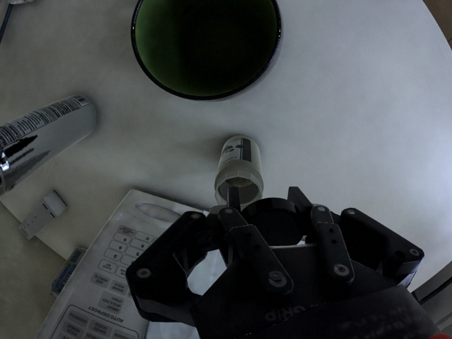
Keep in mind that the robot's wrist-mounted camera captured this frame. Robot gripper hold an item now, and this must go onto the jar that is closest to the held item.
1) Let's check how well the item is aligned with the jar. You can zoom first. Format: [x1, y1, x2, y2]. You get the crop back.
[160, 130, 350, 320]
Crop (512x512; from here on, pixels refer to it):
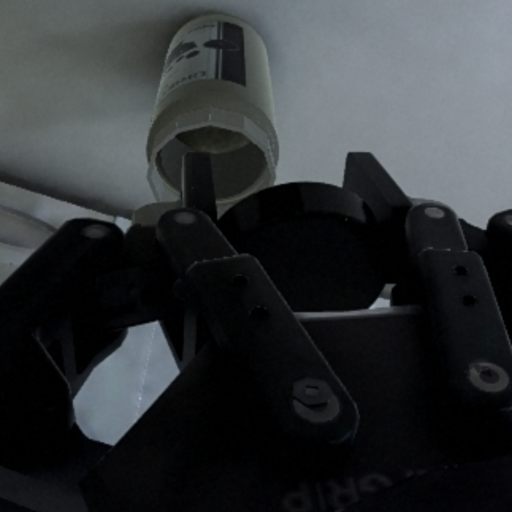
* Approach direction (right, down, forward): [0.08, -0.47, 0.88]
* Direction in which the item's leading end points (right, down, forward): [-0.01, -0.50, 0.87]
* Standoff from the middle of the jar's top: 35.5 mm
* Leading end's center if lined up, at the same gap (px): [206, 257]
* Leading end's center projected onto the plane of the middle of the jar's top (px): [283, 172]
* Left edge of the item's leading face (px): [203, 259]
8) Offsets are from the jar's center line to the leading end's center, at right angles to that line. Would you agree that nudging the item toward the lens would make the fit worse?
Yes
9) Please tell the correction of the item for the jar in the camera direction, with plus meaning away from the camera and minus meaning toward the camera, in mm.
+1.2 mm
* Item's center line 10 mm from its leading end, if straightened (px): [295, 279]
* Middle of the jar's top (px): [211, 177]
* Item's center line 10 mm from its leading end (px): [298, 280]
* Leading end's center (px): [292, 251]
